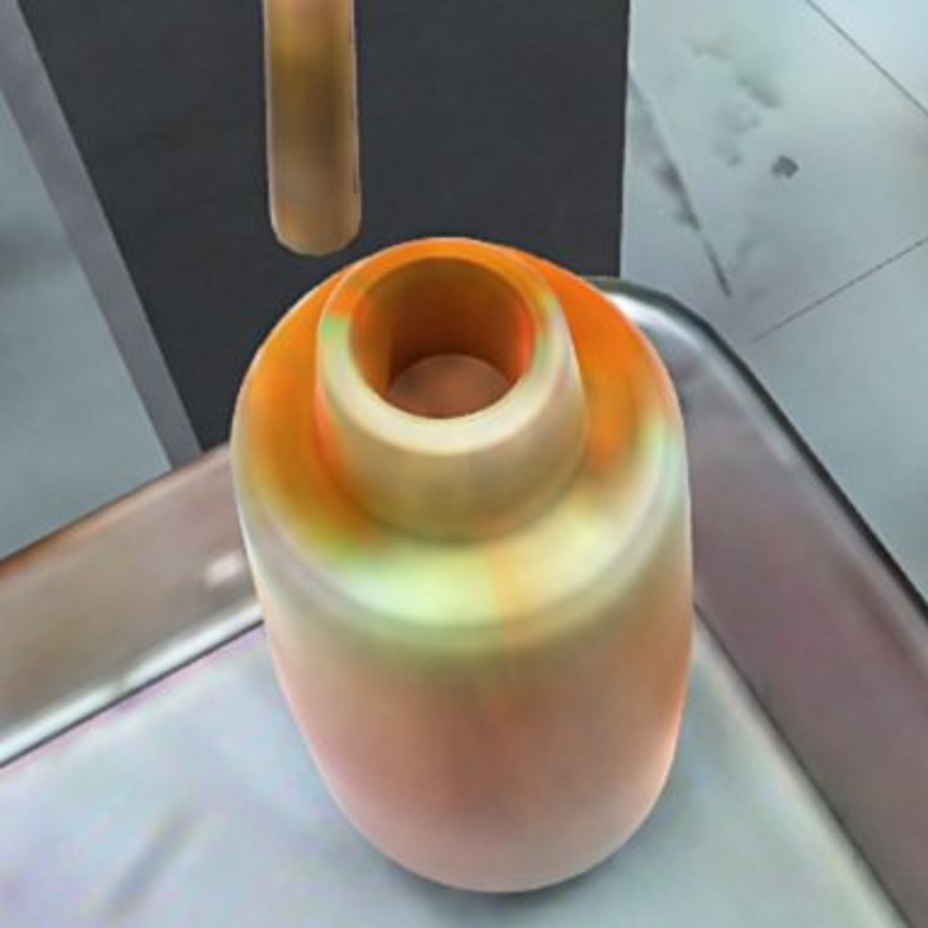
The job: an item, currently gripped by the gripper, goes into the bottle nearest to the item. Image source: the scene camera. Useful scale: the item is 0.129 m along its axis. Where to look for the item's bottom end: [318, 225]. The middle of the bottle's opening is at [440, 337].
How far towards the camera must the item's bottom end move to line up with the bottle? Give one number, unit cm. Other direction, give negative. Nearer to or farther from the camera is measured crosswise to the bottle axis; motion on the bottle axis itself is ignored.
+0.45

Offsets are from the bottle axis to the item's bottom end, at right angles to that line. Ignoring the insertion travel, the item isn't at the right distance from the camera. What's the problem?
It's too far from the camera.

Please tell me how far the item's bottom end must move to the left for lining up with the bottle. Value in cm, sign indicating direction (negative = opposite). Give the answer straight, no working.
-0.80

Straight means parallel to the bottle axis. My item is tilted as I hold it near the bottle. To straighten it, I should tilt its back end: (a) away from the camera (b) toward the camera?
b

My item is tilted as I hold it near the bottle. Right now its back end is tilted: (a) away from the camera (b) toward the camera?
a

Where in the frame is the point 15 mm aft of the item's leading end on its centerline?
[292, 103]

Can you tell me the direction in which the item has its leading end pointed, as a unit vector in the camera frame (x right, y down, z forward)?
[0.12, 0.64, 0.76]

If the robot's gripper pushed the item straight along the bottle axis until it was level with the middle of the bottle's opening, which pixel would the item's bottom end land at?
[336, 307]
